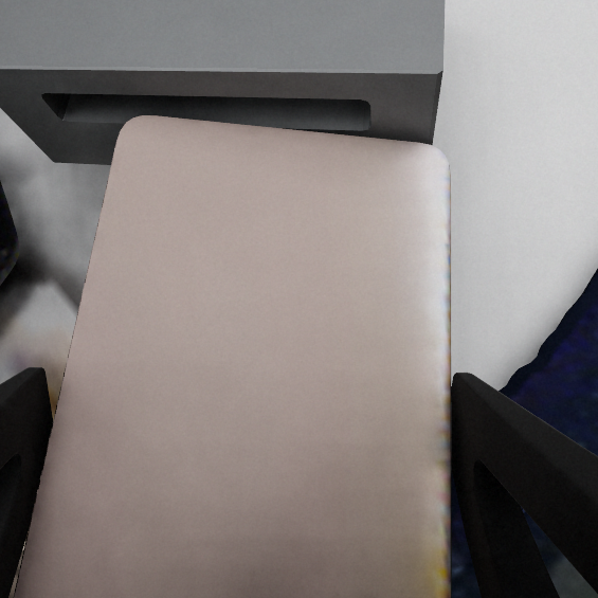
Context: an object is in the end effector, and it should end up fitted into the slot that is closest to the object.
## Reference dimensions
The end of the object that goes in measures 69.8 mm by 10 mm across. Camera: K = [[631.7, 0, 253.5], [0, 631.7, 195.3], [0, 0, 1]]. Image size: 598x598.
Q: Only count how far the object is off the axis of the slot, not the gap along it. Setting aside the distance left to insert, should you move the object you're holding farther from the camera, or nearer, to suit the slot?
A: Nearer
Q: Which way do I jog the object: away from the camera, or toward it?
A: toward
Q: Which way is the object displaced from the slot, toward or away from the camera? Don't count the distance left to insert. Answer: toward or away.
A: away
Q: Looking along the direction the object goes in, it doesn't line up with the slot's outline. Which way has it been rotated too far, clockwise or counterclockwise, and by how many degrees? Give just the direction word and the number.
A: clockwise 10.3
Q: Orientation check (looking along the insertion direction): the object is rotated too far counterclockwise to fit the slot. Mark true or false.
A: False
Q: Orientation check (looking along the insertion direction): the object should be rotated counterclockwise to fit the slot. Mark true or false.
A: True
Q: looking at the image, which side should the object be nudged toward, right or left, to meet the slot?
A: left
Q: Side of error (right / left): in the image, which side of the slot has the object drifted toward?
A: Right
